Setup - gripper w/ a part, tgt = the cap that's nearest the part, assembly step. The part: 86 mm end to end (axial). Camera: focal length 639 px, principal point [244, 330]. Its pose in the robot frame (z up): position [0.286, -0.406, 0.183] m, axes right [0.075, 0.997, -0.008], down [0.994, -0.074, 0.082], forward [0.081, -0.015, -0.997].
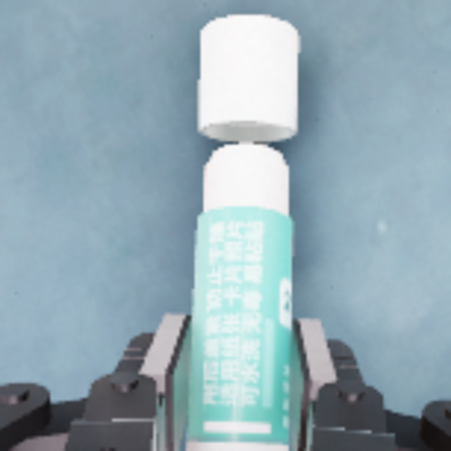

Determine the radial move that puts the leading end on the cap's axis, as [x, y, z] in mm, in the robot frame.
[0.0, -0.1, -2.8]
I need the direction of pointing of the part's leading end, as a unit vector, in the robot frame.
[-0.96, 0.10, -0.26]
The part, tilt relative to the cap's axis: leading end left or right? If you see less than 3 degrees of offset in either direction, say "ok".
ok
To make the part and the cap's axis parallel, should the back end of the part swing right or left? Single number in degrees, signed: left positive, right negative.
-0.7
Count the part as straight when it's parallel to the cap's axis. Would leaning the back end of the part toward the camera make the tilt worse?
Yes
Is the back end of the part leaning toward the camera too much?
Yes
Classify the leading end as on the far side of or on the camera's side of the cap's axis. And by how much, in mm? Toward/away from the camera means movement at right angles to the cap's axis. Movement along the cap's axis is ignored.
Hard to tell from this view: somewhere between 13.0 mm to the camera's side and 2.0 mm to the far side. A closer look or another angle would help.
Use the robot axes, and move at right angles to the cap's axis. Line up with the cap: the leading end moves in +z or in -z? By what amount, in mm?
Hard to tell from this view: somewhere between 12.0 mm -z and 2.0 mm +z. A closer look or another angle would help.
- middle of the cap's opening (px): [247, 132]
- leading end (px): [247, 160]
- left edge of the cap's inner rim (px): [205, 131]
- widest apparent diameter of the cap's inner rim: 83 px
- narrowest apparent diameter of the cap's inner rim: 19 px
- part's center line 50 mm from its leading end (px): [240, 352]
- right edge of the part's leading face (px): [283, 161]
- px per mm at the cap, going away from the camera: 0.9
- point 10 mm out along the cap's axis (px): [246, 171]
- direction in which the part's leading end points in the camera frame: [0.03, -0.98, 0.18]
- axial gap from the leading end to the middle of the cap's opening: 7.5 mm
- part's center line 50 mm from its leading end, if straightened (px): [243, 353]
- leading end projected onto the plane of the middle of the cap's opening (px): [248, 130]
